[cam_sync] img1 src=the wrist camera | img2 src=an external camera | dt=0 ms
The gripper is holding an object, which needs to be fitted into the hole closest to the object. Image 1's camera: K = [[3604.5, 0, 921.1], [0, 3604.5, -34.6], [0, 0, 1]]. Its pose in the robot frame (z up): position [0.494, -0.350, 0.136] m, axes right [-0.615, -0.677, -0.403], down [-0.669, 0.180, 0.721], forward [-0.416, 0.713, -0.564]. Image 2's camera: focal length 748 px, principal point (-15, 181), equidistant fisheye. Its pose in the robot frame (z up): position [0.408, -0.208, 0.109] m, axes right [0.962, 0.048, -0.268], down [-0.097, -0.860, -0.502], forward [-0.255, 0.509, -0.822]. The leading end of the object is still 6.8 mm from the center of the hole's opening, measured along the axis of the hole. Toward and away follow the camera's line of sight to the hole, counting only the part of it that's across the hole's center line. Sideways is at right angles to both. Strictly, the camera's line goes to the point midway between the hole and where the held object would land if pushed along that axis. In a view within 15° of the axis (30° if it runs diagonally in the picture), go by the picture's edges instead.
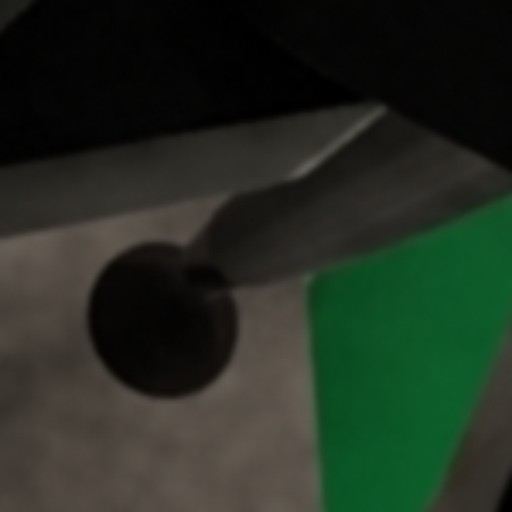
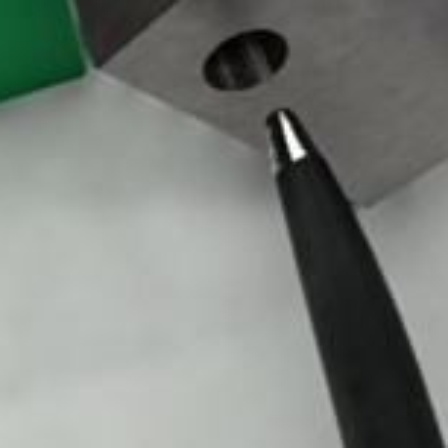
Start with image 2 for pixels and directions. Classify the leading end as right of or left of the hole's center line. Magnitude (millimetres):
Right, 0.9 mm

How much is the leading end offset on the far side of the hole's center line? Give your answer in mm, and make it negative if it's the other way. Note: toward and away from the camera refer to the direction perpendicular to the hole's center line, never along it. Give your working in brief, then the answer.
Image 2: leading end at (278, 115), hole at (246, 61)
Image 1: leading end at (202, 266), hole at (163, 320)
Let g be the gap along the axis, d the offset away from image 2's camera, and s the offset to the right in image 2
s ≈ 0.9 mm
In image 2 it looks 6.4 mm out along the axis: 0.8 g + 0.59 d = 6.4
In image 1 it looks -1.7 mm across the axis (down is positive): -0.66 d - 0.75 s = -1.7
Solving: g = 6.9 mm, d = 1.6 mm
=> +1.6

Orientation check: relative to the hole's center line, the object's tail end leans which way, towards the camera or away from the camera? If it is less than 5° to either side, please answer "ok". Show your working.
If it were straight, the object would be seen about 58° from end-on
It's seen about 57° from end-on
Its tail end leans 58 - 57 = 1° towards the camera, so its leading end points away from the camera
=> ok
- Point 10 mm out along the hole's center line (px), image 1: (230, 283)
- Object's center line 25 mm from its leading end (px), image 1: (387, 169)
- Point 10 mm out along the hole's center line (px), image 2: (277, 136)
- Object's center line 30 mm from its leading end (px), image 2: (377, 391)
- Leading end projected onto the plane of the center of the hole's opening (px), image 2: (257, 66)
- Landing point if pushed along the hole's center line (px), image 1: (158, 291)
